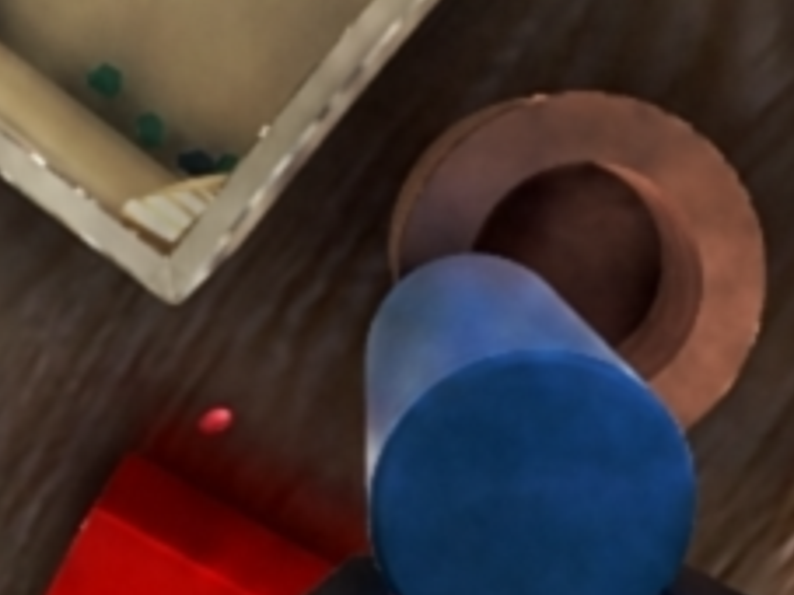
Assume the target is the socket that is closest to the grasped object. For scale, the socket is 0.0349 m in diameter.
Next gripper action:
Move the grasped object 16.9 mm to the right and 9.9 mm toward the top of the picture. Then guide it straight in.
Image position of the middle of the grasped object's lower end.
(471, 357)
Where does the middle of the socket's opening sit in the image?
(587, 284)
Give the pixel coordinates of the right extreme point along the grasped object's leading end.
(575, 356)
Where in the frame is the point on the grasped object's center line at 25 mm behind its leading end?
(492, 405)
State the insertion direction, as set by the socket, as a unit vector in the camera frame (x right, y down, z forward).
[-0.06, -0.31, 0.95]
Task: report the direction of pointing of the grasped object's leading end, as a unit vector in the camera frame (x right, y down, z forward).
[-0.06, -0.32, 0.95]
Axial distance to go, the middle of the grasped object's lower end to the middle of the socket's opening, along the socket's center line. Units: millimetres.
Unclear when looking along the axis: about 0 to 12 mm. A look from the side would help.
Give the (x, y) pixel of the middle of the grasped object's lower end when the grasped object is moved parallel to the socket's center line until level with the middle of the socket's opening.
(469, 351)
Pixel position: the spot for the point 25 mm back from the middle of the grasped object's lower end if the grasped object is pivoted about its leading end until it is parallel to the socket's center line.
(490, 403)
